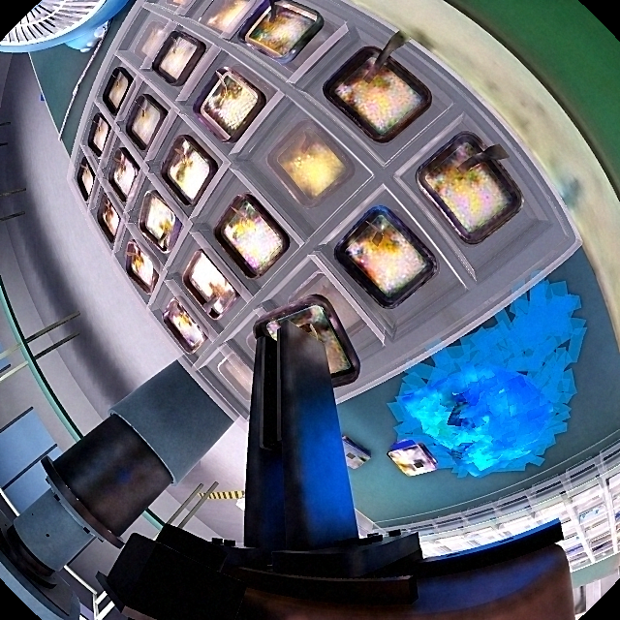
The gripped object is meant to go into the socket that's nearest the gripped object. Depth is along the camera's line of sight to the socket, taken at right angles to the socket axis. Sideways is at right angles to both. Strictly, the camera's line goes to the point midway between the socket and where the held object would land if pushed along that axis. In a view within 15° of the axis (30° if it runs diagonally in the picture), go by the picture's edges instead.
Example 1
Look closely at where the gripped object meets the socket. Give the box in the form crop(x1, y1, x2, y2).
crop(170, 160, 430, 420)
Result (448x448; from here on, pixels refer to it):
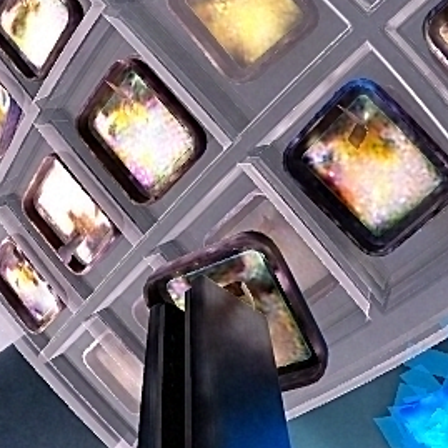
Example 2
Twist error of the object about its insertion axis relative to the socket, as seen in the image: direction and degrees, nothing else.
clockwise 18°
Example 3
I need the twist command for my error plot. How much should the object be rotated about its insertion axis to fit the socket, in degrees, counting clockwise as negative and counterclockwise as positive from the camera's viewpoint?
18°
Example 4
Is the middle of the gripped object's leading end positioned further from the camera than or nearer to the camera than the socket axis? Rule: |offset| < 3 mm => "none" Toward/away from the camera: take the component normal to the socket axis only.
Nearer
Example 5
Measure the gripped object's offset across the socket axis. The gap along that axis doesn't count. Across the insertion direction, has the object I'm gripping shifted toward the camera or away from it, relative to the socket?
It has shifted toward the camera.
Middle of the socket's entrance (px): [253, 283]
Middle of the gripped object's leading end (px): [241, 315]
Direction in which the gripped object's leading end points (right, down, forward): [0.24, -0.42, 0.87]
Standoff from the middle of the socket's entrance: 27.4 mm
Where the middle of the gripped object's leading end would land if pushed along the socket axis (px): [274, 274]
